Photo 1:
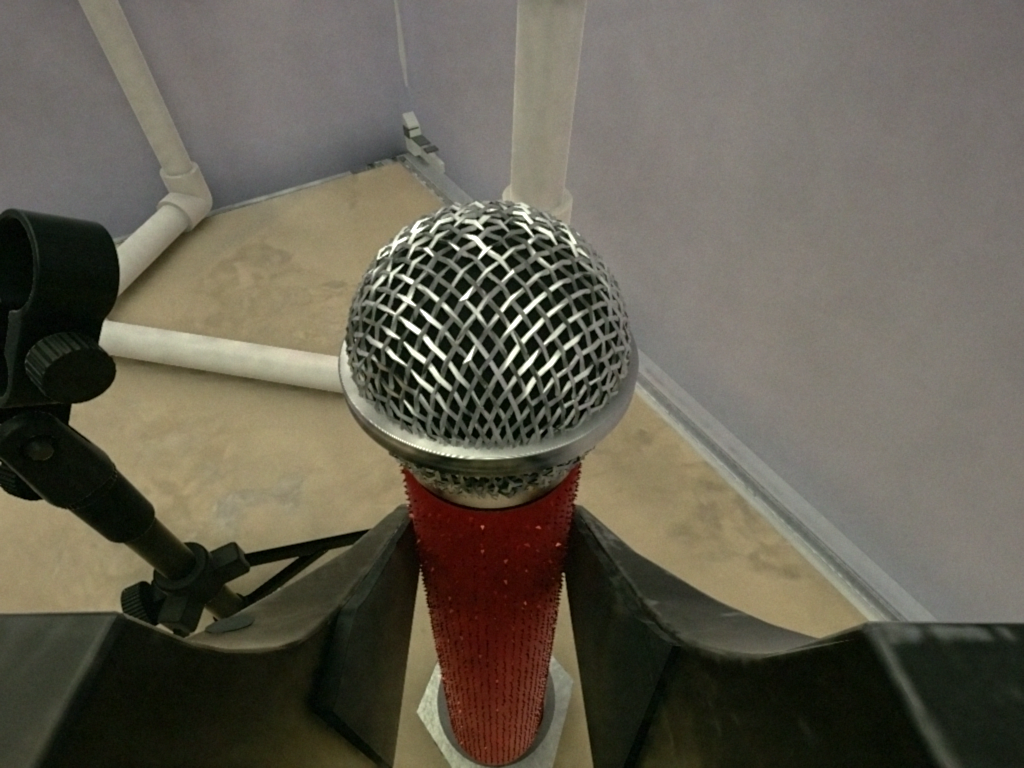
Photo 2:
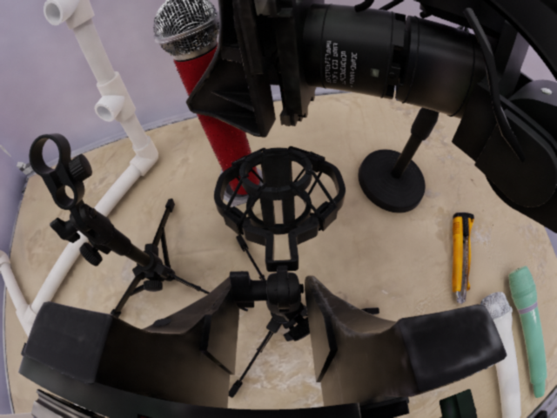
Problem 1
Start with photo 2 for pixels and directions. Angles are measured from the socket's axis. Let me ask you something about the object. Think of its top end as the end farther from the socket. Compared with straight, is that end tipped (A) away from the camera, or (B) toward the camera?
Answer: A
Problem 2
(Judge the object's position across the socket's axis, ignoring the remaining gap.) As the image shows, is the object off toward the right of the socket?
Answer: Yes
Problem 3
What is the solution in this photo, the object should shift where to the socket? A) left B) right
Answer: A
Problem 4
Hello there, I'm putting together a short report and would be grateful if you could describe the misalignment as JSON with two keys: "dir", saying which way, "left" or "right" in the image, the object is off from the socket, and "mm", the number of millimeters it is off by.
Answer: {"dir": "right", "mm": 6.1}
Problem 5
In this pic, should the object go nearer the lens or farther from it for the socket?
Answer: Farther
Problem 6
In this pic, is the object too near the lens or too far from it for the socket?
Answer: Too near
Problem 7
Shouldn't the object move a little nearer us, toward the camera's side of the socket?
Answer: No
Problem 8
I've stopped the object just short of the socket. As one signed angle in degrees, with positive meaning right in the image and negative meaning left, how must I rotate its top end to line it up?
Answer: 4.9°
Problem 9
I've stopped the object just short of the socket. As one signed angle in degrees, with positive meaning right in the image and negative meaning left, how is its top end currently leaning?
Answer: -4.9°
